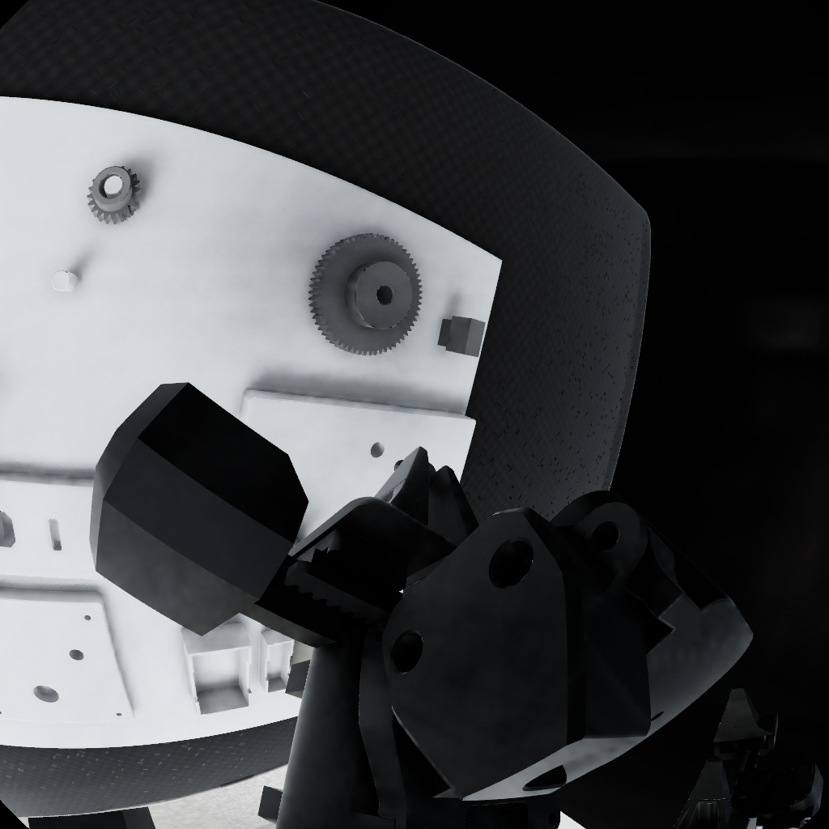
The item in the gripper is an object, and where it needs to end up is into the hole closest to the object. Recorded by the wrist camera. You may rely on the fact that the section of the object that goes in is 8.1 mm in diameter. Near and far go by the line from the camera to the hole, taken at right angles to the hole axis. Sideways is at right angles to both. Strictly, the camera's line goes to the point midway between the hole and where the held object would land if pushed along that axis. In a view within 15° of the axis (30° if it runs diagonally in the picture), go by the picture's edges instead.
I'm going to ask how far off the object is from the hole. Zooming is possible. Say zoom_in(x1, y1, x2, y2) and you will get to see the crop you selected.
zoom_in(340, 410, 440, 510)
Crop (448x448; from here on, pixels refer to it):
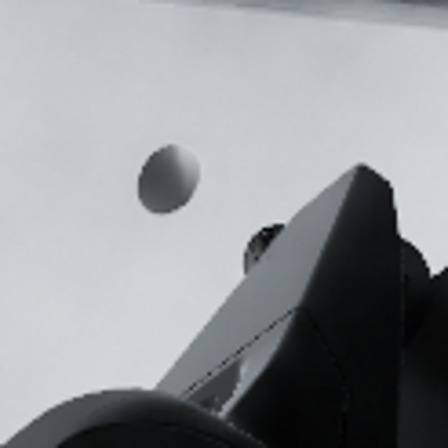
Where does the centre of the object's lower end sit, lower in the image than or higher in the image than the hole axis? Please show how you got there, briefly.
Leading end at [274, 259], hole at [169, 179]
Gap along the axis ≈ 23.1 mm
Pushed straight in, it lands at [162, 190]
Its miss has a component of 12.7 px toward the bottom of the picture
Scale that way ≈ 8.16 px/mm
Offset = 12.7 / 8.16 = 1.6 mm
=> Lower
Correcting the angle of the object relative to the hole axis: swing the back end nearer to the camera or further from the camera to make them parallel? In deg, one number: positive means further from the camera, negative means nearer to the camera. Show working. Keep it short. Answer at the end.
If it were straight, the object would be seen about 44° from end-on
It's seen about 22° from end-on
Its back end leans 44 - 22 = 22° nearer to the camera, so its leading end points further from the camera
=> +22
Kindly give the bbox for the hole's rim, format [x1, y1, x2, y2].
[138, 145, 200, 213]
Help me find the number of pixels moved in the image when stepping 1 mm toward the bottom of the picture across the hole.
8.2
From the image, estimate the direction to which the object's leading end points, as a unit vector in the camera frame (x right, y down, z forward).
[-0.38, 0.00, 0.92]
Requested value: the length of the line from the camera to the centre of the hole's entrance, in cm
21.4 cm
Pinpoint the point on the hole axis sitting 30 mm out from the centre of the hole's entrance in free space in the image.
[320, 270]
